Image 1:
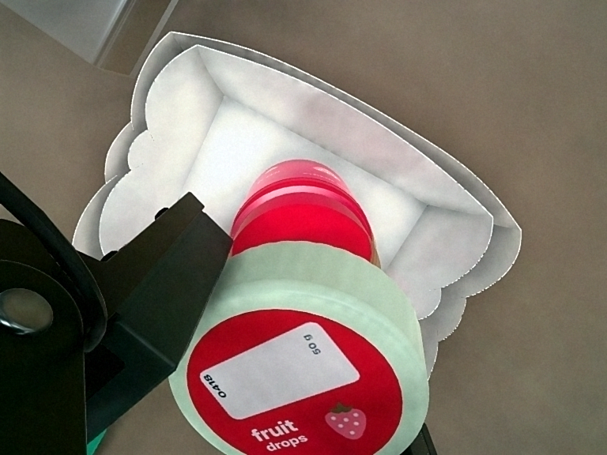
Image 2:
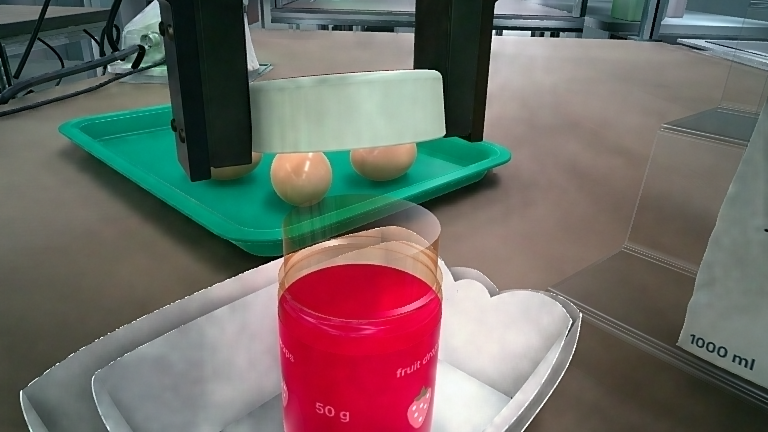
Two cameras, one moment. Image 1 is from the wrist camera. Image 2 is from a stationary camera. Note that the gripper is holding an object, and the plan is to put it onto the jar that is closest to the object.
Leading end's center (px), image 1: x=303, y=340
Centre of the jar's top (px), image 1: x=302, y=281
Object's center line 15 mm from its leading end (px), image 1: x=293, y=388
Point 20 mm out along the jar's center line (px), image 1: x=304, y=314
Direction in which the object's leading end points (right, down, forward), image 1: [0.15, -0.43, 0.89]
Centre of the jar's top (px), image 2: x=361, y=222
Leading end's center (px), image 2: x=348, y=141
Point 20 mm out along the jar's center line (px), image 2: x=362, y=159
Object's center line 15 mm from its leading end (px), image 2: x=343, y=87
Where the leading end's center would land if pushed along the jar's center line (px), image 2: x=348, y=220
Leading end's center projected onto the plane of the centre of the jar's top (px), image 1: x=301, y=294
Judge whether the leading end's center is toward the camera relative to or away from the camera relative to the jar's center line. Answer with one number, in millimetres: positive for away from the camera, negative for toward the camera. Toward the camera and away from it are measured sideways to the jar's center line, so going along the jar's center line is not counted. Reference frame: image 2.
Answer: 1.6
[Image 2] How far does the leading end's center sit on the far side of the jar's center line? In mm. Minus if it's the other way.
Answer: 1.6
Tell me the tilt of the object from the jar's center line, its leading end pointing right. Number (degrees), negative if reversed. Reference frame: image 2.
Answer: 5
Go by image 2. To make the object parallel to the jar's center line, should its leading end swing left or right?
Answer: Left
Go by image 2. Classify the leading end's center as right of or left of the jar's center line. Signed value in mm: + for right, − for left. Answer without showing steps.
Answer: -4.1
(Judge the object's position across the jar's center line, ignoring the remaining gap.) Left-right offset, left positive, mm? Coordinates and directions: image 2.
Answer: 4.1 mm
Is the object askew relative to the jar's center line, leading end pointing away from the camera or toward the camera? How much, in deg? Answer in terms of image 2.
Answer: Toward, 12°
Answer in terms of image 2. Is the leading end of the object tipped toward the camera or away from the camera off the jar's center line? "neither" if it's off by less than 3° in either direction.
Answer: Toward
